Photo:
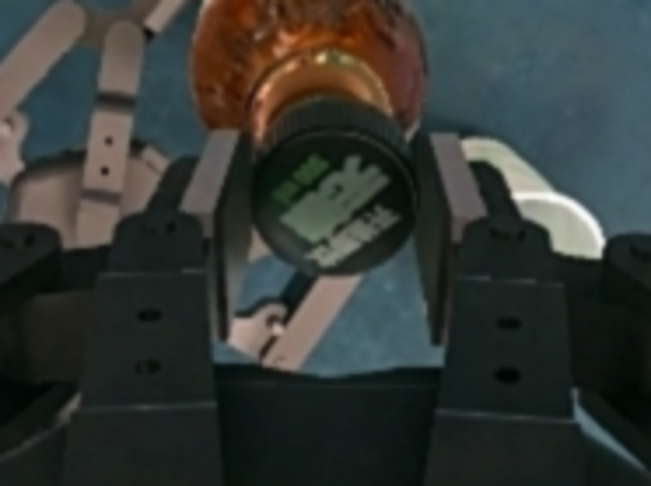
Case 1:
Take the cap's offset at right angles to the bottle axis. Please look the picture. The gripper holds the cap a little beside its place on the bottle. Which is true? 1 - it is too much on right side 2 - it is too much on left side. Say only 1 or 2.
1

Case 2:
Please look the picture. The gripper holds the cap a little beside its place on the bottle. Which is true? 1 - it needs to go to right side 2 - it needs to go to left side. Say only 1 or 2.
2
